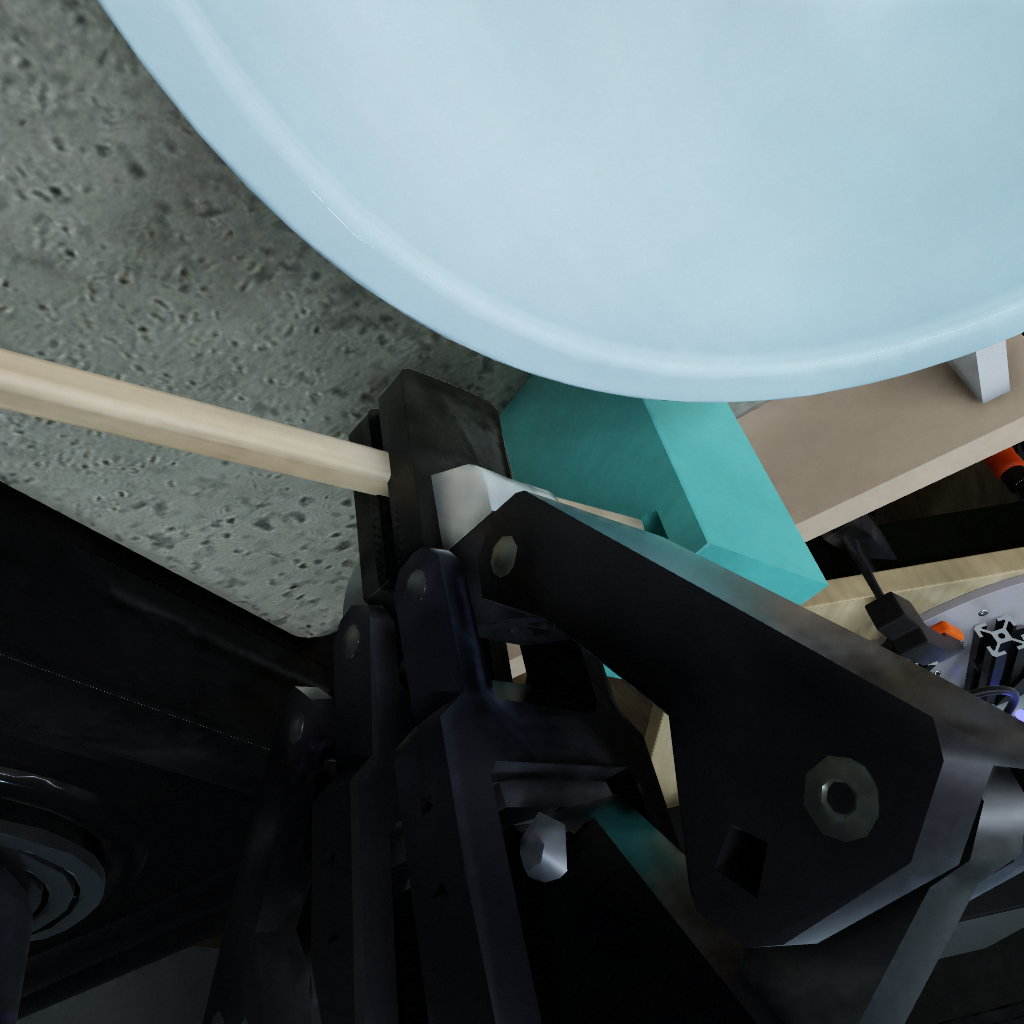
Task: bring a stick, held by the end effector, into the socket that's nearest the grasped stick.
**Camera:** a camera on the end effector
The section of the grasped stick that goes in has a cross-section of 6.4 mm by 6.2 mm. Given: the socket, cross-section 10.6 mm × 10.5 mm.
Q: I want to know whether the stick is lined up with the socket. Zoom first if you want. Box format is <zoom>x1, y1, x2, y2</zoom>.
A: <zoom>560, 470, 690, 600</zoom>
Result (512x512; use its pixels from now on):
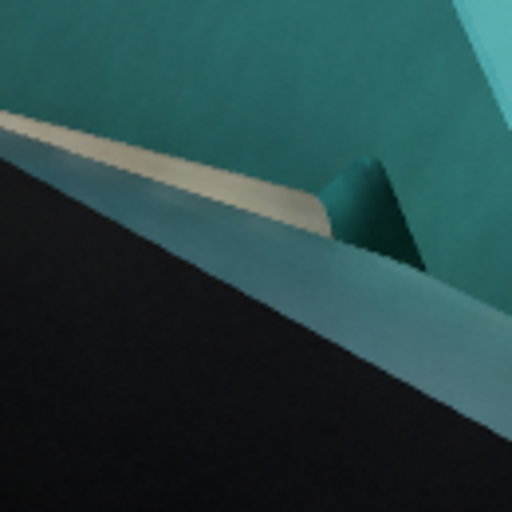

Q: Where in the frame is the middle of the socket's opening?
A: [339, 274]

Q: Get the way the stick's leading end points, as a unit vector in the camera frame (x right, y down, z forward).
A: [0.76, 0.19, 0.62]

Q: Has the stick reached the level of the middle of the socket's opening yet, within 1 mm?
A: Yes

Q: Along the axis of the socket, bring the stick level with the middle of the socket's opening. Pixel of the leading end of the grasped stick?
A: [309, 269]

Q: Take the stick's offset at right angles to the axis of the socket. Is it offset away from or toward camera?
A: Away

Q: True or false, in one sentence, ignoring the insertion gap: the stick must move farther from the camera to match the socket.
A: False, it must not move farther from the camera.

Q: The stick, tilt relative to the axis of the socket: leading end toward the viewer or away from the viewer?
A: Away

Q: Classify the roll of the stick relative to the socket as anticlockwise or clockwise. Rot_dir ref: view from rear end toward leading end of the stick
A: Clockwise
